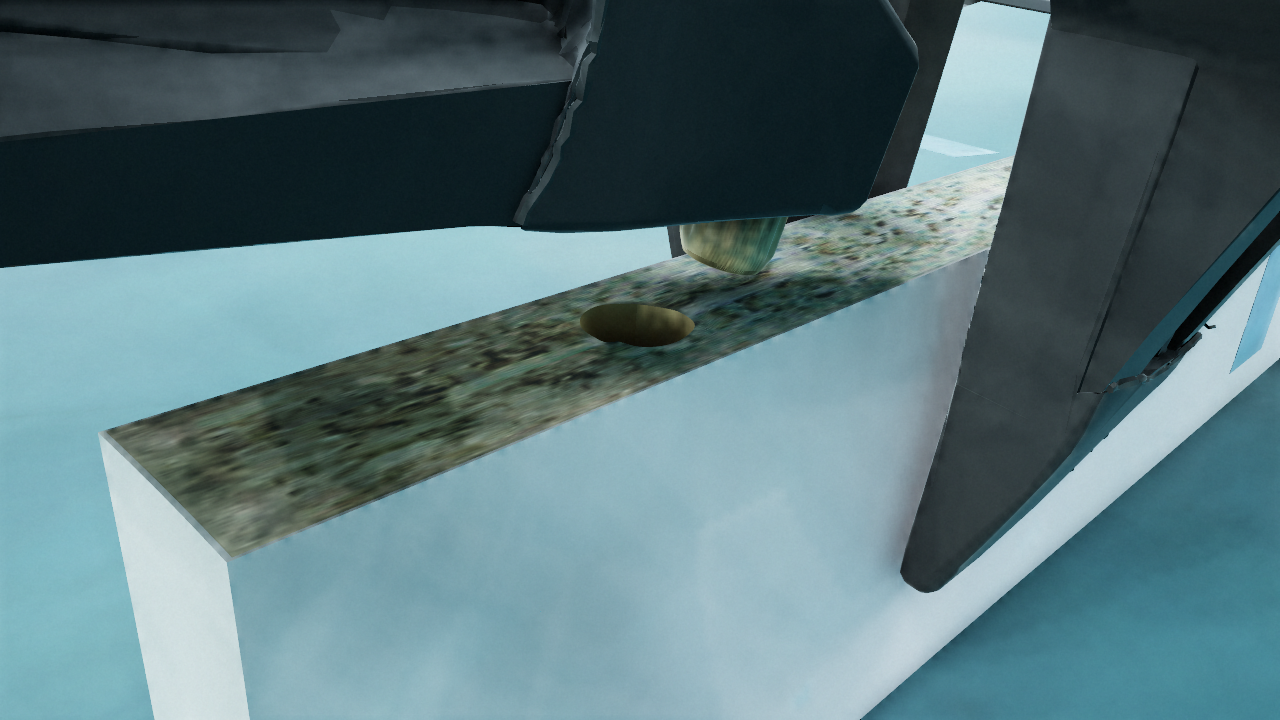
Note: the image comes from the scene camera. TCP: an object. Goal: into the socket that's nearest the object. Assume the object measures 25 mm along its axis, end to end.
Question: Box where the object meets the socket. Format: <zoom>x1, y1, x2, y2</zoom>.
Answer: <zoom>450, 50, 850, 450</zoom>
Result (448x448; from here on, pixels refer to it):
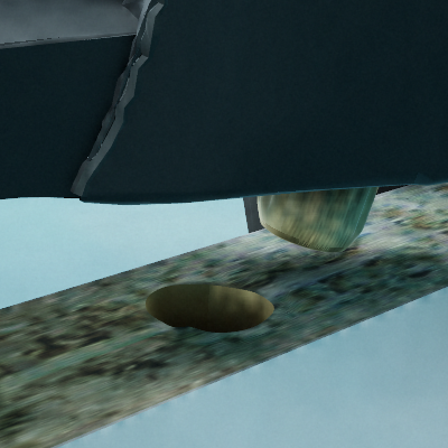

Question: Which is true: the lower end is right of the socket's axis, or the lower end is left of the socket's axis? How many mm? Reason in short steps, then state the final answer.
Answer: Lower end at [301, 238], socket at [210, 306]
Gap along the axis ≈ 2.9 mm
Pushed straight in, it lands at [297, 277]
Its miss has a component of 84.6 px right
Scale that way ≈ 14.83 px/mm
Offset = 84.6 / 14.83 = 5.7 mm
Final answer: right, 5.7 mm

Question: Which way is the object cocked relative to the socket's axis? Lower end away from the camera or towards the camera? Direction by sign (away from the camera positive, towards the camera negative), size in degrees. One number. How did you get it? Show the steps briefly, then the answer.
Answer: If it were straight, the object would be seen about 70° from end-on
It's seen about 77° from end-on
Its tail end leans 77 - 70 = 7° away from the camera, so its lower end points towards the camera
Final answer: -7

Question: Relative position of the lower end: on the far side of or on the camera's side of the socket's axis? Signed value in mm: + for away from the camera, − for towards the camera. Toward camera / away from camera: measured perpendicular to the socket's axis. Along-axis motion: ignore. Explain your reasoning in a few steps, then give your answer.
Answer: Lower end at [301, 238], socket at [210, 306]
Gap along the axis ≈ 2.9 mm
Pushed straight in, it lands at [297, 277]
Its miss has a component of 36.7 px away from the camera
Scale that way ≈ 5.86 px/mm
Offset = 36.7 / 5.86 = 6.3 mm
Final answer: 6.3

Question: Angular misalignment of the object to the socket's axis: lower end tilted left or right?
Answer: left
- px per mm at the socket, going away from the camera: 6.3
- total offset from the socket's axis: 8.5 mm
